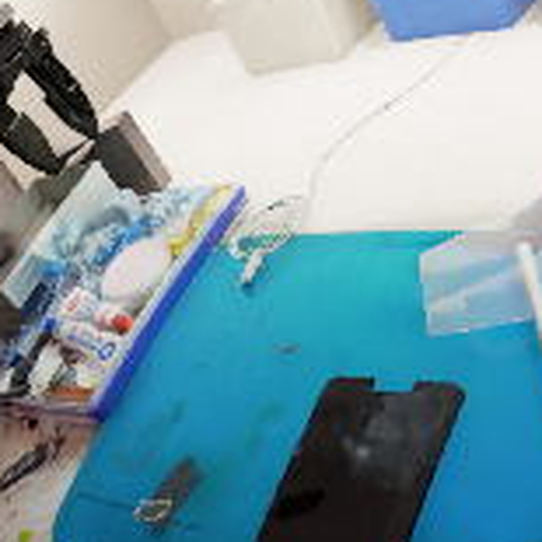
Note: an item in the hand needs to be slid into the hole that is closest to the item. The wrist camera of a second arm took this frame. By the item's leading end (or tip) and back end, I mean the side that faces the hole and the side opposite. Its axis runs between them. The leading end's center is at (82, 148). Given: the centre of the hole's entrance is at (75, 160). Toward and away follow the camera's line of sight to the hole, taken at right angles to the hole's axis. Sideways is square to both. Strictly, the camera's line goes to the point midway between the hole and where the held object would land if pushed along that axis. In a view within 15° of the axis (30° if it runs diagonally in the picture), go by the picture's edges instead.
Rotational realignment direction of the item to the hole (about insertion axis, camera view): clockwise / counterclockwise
clockwise
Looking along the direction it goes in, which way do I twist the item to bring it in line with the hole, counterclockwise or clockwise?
Twist it 8° clockwise.
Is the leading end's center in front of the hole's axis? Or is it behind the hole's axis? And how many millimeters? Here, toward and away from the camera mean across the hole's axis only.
Unclear from this view: probably between 25 mm in front and 10 mm in front. I'd look again from closer, or from another side.
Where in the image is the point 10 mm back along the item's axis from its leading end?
(77, 156)
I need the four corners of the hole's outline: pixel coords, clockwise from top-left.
(55, 168), (92, 147), (95, 152), (58, 173)
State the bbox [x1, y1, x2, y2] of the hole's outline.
[55, 147, 95, 173]
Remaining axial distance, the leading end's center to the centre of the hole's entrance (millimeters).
Hard to tell at this size: probably 0 to 32 mm. A closer look would settle it.
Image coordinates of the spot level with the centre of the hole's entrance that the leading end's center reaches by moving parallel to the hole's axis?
(84, 145)
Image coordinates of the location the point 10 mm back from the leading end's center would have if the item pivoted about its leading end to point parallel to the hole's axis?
(76, 157)
